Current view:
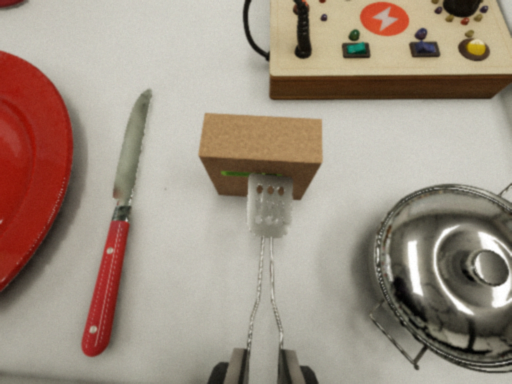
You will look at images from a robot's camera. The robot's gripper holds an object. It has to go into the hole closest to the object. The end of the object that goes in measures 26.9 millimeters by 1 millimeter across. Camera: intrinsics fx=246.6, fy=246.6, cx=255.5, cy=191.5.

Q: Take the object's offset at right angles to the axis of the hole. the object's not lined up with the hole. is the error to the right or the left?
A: to the right

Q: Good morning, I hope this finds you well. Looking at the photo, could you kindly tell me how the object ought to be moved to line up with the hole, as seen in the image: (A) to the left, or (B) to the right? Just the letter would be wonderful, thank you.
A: A

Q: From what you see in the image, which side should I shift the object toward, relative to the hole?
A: The left

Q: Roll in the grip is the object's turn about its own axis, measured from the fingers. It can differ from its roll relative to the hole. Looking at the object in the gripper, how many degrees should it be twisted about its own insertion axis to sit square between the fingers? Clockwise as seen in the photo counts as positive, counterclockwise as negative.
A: -9°

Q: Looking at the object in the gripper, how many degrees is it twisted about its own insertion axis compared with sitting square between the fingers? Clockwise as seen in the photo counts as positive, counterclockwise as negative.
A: 9°

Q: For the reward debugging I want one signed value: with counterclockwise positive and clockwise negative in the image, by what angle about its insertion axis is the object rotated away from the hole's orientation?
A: -8°

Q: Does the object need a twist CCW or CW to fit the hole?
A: It needs an 8° twist CCW.

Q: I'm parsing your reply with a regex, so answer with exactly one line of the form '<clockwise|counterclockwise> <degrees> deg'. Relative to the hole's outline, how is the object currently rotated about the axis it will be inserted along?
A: clockwise 8 deg

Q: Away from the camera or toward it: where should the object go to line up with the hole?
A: Away from it

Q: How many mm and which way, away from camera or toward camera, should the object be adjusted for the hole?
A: 2.8 mm away from the camera.

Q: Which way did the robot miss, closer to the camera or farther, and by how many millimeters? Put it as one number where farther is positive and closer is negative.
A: -2.8 mm
